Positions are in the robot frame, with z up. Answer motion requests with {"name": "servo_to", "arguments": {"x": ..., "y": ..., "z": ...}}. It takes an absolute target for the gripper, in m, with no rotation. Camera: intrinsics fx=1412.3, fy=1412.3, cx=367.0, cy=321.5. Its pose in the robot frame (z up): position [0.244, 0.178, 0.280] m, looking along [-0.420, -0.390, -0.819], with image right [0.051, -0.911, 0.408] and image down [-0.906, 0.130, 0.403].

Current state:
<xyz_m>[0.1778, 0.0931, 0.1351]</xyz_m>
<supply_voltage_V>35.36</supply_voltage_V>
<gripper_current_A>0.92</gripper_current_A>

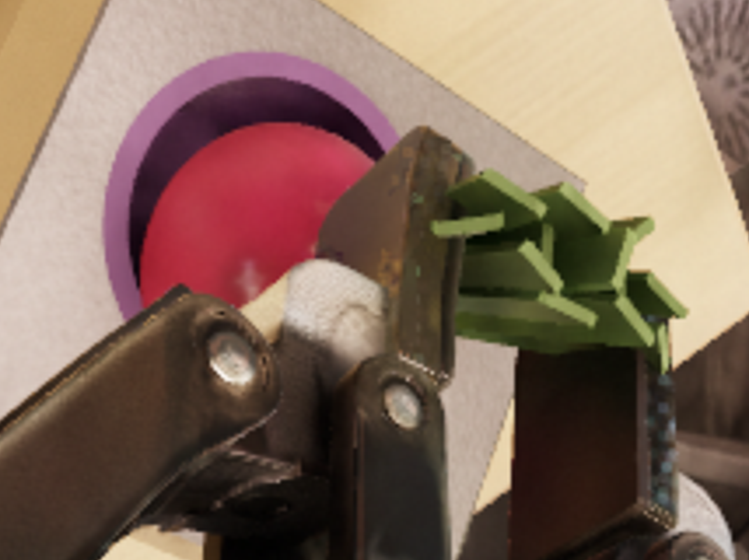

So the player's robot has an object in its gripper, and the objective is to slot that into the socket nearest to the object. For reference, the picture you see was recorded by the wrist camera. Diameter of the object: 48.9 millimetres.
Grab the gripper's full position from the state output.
[0.1778, 0.0931, 0.1351]
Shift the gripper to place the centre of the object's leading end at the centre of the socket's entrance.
{"name": "servo_to", "arguments": {"x": 0.1839, "y": 0.0933, "z": 0.1314}}
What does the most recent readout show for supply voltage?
35.36 V
